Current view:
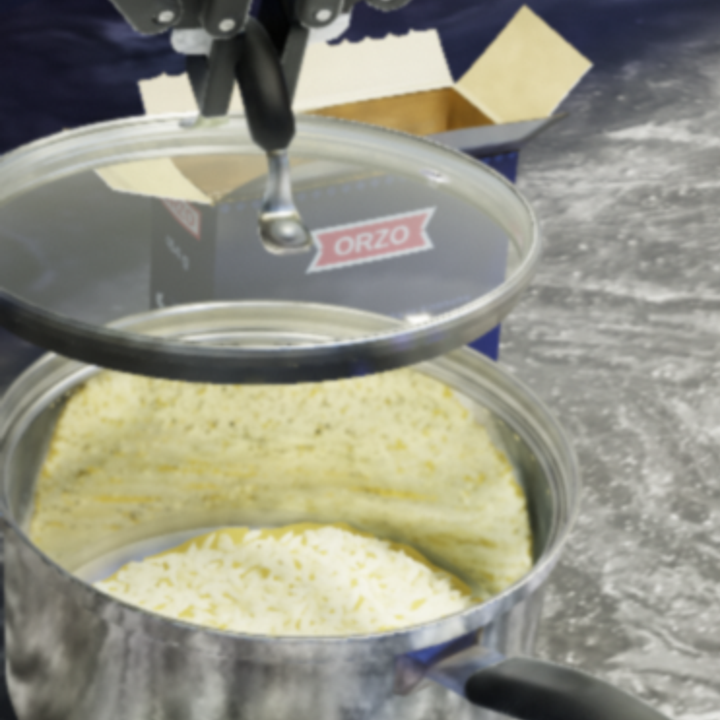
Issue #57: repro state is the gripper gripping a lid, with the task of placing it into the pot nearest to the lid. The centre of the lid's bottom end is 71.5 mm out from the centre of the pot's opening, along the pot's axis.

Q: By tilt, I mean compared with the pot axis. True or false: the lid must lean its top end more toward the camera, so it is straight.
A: True

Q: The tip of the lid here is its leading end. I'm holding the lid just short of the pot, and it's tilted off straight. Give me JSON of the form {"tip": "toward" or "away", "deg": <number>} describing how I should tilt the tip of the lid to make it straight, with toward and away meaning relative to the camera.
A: {"tip": "away", "deg": 7.8}

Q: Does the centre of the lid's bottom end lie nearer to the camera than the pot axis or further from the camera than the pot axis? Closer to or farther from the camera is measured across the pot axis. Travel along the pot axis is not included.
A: Nearer

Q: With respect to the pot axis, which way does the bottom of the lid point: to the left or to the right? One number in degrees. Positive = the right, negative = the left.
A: 2.5

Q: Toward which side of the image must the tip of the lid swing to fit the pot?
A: Left
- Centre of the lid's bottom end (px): (244, 264)
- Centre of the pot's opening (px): (284, 460)
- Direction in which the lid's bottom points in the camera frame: [-0.06, 0.90, 0.44]
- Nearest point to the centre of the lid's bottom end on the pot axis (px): (300, 253)
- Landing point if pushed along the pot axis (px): (230, 472)
